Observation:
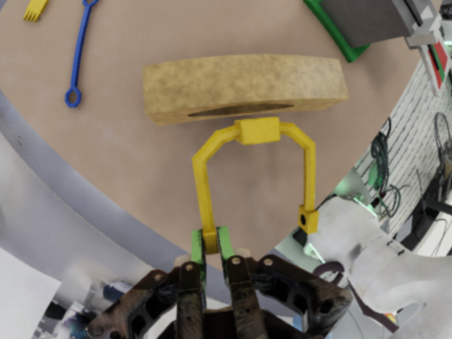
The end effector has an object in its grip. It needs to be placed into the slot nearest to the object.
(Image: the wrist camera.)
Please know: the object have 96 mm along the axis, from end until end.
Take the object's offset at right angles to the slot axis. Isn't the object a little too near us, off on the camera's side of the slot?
Yes

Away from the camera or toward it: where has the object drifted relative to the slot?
Toward it

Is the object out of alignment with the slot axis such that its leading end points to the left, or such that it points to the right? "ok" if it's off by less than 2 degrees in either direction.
right

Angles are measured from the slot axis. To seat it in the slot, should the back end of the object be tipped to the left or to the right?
right

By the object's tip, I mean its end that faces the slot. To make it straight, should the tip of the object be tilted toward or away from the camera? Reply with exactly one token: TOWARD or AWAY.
AWAY

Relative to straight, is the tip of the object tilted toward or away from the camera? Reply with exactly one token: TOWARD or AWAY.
TOWARD

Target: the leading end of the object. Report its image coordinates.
(255,118)

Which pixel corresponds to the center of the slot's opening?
(243,109)

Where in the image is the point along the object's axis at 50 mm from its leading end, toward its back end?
(260,187)

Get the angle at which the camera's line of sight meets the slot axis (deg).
76 degrees

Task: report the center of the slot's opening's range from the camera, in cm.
15.6 cm

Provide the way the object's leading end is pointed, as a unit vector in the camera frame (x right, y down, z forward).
[-0.12, -0.97, -0.22]

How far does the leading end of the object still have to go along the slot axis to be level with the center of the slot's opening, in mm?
10.5 mm

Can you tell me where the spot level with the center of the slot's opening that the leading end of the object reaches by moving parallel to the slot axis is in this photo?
(252,104)
